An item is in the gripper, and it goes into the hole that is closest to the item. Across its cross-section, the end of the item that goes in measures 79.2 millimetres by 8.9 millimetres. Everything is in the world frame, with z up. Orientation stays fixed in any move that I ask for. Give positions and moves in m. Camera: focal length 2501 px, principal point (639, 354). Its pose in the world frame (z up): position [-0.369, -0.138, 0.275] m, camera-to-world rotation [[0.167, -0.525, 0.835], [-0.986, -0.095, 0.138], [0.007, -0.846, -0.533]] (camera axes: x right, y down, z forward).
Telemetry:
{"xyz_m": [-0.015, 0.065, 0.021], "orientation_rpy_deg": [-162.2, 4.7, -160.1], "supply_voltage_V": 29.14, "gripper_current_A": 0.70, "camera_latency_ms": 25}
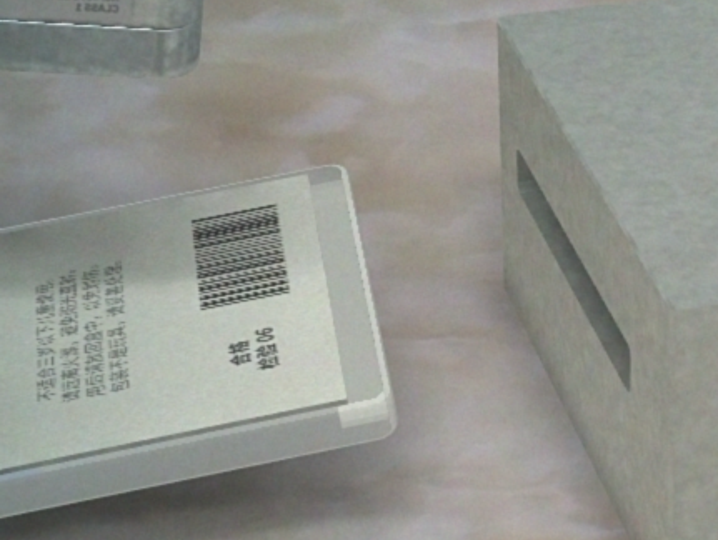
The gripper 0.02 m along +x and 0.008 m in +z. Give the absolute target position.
[0.005, 0.065, 0.029]
